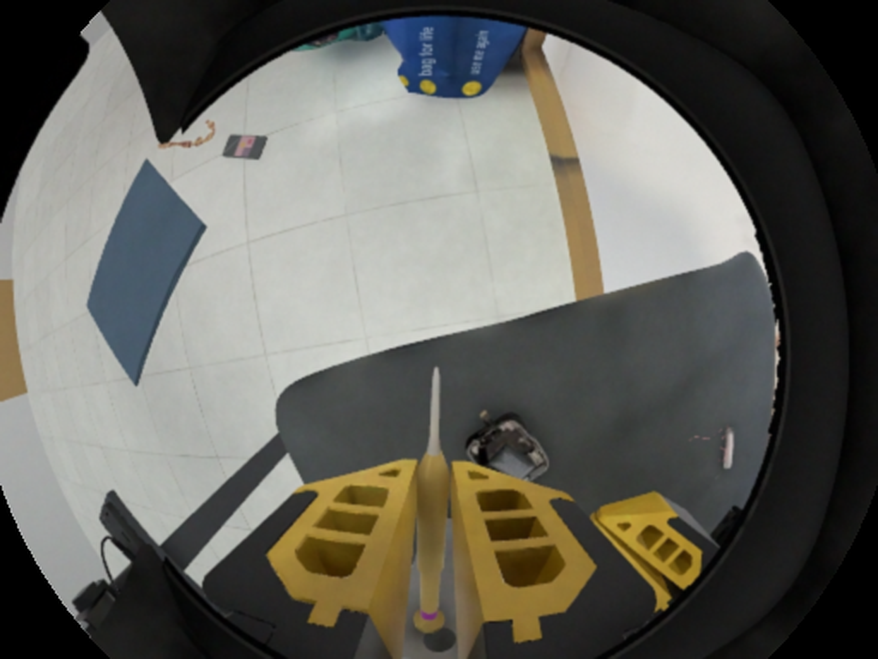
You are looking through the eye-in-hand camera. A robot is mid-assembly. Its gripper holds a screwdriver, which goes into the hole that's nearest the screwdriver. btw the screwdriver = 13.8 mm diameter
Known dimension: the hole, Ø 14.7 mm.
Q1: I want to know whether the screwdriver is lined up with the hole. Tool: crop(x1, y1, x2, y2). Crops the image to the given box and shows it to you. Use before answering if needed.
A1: crop(320, 479, 500, 659)
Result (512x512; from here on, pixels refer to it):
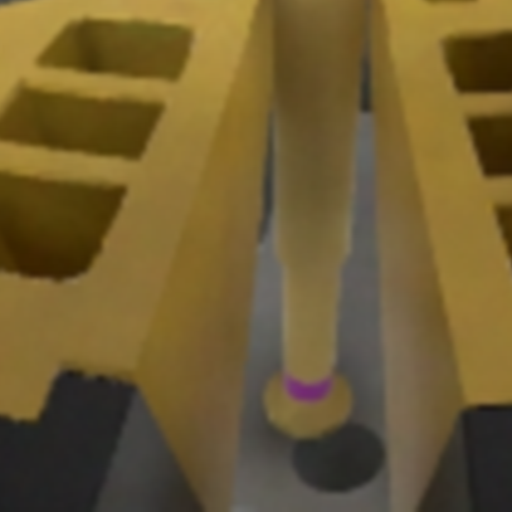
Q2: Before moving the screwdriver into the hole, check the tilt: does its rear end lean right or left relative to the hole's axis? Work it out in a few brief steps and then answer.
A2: Leading end at (307, 406)
50 mm back along its center line: (312, 243)
If it were straight, that would be at (247, 225)
The difference has a component of 56.5 px right
At about 7.67 px/mm, that's 56.5 / 7.67 = 7.4 mm
Its rear end leans asin(7.4 / 50) = 9° that way, so its leading end points left
So: Right
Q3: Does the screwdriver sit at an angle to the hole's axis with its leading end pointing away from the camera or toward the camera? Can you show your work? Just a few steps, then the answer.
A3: Leading end at (307, 406)
50 mm back along its center line: (312, 243)
If it were straight, that would be at (247, 225)
The difference has a component of 29.0 px toward the camera
At about 5.27 px/mm, that's 29.0 / 5.27 = 5.5 mm
Its rear end leans asin(5.5 / 50) = 6° that way, so its leading end points away from the camera
So: Away
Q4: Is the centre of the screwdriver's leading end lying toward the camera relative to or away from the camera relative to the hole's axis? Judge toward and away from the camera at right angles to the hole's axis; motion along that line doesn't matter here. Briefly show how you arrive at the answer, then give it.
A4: Leading end at (307, 406), hole at (338, 456)
Gap along the axis ≈ 3.4 mm
Pushed straight in, it lands at (310, 415)
Its miss has a component of 46.3 px away from the camera
Scale that way ≈ 4.72 px/mm
Offset = 46.3 / 4.72 = 9.8 mm
So: Away
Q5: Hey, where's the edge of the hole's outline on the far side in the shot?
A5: (325, 423)
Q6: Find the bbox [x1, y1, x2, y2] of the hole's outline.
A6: [291, 421, 385, 492]
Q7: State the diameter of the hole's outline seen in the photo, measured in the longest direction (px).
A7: 94 px
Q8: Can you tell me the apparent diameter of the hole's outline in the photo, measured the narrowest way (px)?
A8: 71 px
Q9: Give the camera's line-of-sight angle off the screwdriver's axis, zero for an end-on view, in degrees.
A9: 27°
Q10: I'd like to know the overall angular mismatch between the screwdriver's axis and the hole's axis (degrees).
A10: 11°
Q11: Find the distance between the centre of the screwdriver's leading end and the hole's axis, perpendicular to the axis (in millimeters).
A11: 10.0 mm
